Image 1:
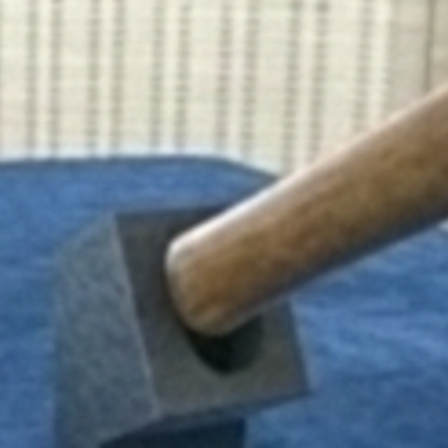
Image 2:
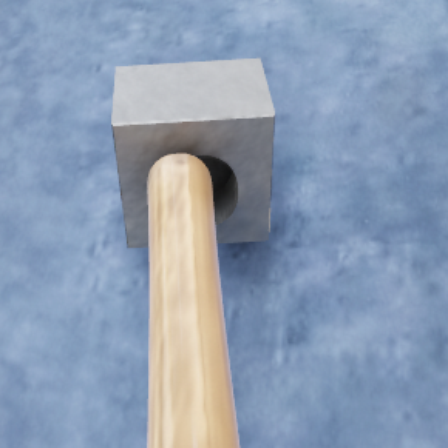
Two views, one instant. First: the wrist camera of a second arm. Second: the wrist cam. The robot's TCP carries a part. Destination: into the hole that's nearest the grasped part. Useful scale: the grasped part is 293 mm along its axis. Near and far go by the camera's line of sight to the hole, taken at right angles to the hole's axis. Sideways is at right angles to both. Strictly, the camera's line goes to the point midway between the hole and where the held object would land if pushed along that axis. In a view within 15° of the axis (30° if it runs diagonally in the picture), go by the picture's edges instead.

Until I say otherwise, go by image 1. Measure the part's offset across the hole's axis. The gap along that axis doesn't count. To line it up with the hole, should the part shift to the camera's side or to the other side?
the other side
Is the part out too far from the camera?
No
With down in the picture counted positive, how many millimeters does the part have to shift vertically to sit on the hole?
8.8 mm
